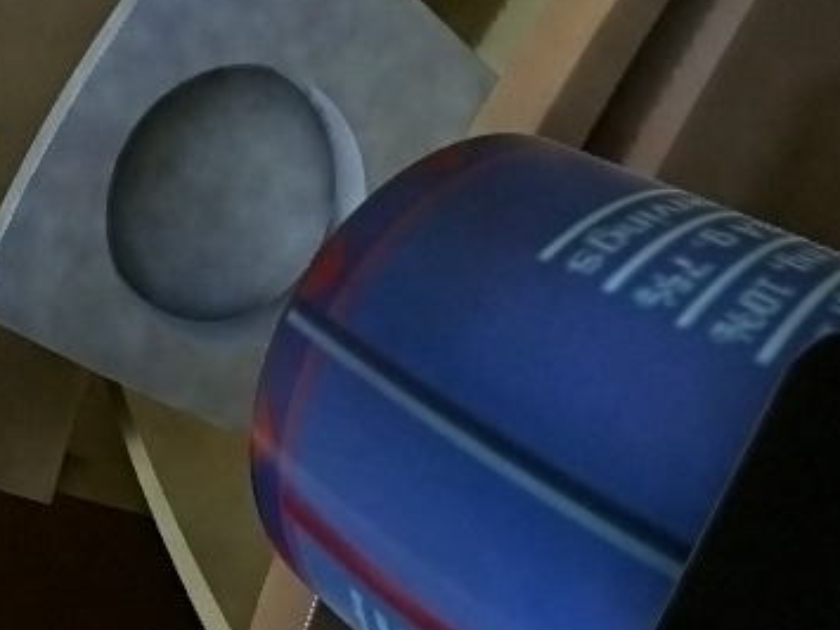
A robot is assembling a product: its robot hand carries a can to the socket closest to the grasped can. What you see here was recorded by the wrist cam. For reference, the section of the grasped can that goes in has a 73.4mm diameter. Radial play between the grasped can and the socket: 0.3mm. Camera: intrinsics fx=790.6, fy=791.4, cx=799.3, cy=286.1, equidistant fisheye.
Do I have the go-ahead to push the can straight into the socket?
No. Tilt the can's tail end 10° to the left and 11° toward the top of the picture, pivoting on its leading end. Move the can 1 mm to the left. Then slide it straight in.
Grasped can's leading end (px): [459, 380]
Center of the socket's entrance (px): [241, 212]
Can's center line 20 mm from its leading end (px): [563, 444]
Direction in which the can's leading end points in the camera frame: [-0.88, -0.37, 0.29]
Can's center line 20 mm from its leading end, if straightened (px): [541, 437]
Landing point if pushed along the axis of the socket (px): [243, 210]
